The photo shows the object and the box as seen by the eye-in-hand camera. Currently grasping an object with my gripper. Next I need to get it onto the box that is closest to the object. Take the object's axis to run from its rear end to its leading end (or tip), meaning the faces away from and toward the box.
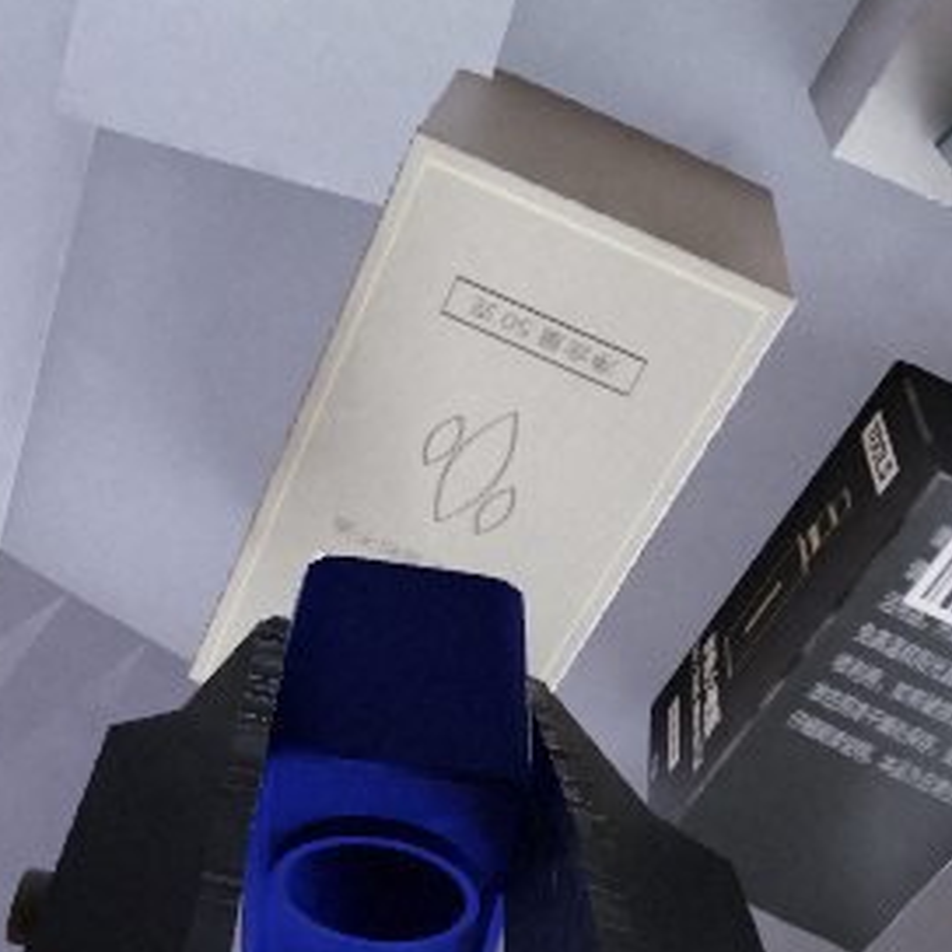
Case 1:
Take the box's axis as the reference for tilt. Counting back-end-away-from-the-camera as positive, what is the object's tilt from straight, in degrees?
11 degrees
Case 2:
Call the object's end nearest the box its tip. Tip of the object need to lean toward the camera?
No
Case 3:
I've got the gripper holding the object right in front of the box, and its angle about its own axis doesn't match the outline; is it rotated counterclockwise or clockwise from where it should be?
It's rotated 15° counterclockwise from where it should be.
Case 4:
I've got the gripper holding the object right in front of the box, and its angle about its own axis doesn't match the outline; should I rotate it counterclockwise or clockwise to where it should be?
Rotate it 15° clockwise.
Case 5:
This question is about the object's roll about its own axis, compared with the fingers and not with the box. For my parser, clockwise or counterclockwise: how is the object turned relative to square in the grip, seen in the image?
counterclockwise
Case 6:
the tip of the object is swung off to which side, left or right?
left
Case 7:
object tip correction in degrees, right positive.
8
